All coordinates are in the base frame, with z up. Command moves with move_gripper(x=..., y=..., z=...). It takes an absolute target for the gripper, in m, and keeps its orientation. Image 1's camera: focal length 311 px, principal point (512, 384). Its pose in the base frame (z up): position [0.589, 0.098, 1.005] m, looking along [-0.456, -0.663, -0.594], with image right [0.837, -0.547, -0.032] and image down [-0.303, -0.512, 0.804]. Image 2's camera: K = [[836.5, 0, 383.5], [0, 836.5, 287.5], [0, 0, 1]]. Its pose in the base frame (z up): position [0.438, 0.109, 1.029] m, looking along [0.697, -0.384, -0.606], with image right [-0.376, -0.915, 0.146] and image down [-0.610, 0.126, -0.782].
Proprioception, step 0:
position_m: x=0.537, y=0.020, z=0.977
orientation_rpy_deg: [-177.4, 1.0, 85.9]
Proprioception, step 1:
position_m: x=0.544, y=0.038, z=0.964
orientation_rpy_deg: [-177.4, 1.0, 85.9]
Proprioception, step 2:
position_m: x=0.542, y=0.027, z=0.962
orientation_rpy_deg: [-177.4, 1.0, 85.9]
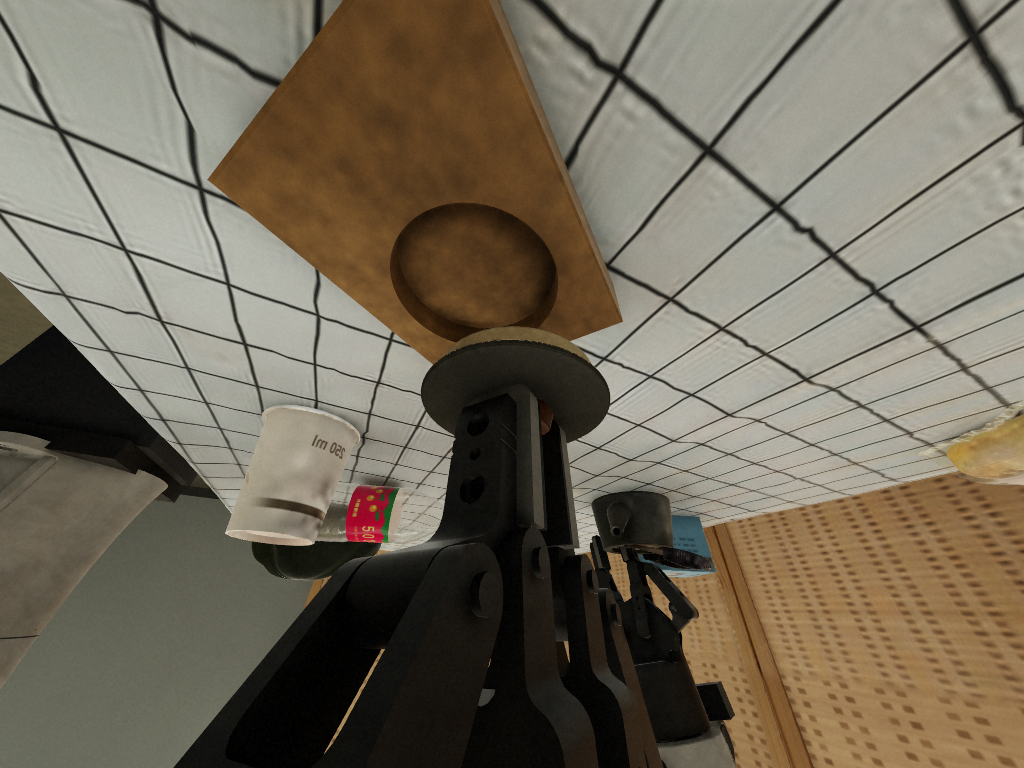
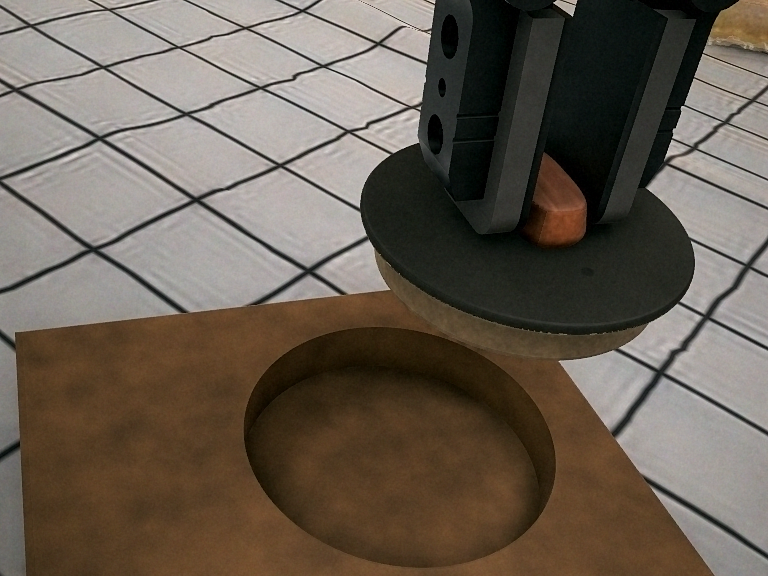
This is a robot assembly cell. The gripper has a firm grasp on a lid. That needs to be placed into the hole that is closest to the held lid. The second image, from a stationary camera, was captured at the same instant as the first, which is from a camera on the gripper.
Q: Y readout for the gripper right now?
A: 0.027

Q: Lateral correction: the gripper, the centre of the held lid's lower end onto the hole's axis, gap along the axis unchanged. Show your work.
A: Now at x=0.542, y=0.027, z=0.962
Move by x=-0.006, y=0.020, z=0.000
x: 0.542 - 0.006 = 0.536
y: 0.027 + 0.020 = 0.047
z: 0.962 + 0.000 = 0.962
Answer: move_gripper(x=0.536, y=0.047, z=0.962)

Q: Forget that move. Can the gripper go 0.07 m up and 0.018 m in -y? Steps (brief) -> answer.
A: Now at x=0.542, y=0.027, z=0.962
Move by x=0.000, y=-0.018, z=0.070
x: 0.542 + 0.000 = 0.542
y: 0.027 - 0.018 = 0.009
z: 0.962 + 0.070 = 1.032
Answer: move_gripper(x=0.542, y=0.009, z=1.032)
